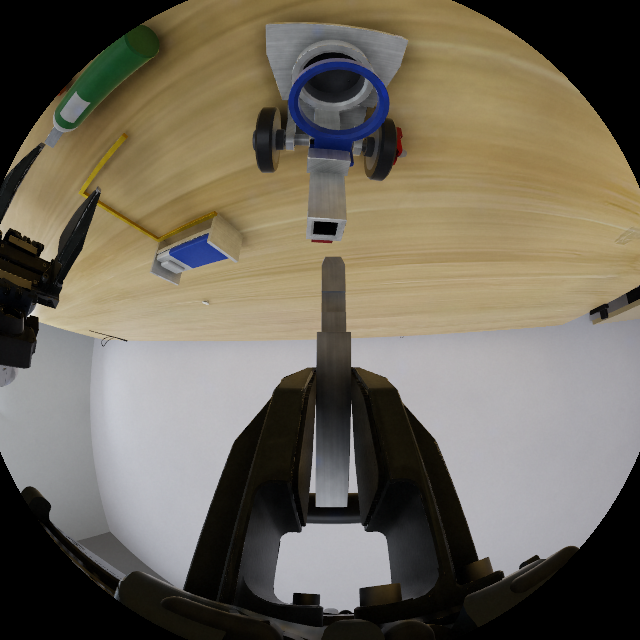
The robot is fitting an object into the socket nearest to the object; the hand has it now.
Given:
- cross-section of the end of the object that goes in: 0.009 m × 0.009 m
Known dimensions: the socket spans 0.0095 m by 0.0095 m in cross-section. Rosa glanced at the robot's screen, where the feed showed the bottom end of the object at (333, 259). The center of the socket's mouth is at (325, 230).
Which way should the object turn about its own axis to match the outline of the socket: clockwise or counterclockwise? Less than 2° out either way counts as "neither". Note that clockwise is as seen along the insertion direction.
Clockwise

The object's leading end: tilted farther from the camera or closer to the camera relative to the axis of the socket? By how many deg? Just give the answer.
Closer, 3°

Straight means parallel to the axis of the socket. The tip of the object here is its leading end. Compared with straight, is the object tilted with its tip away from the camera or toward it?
It's tilted with its tip toward the camera.

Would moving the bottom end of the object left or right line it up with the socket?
Left

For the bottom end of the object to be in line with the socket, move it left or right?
Left

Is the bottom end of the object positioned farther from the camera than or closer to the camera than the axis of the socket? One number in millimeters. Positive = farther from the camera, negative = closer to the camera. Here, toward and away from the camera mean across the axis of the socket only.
6.8

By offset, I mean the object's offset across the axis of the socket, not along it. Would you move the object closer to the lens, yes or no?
Yes
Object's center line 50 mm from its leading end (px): (333, 387)
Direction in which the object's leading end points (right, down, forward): [0.01, -0.98, 0.20]
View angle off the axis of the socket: 54°

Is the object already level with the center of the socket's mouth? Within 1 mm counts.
No
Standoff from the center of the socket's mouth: 9.8 mm
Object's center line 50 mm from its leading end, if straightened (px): (332, 387)
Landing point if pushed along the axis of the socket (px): (332, 239)
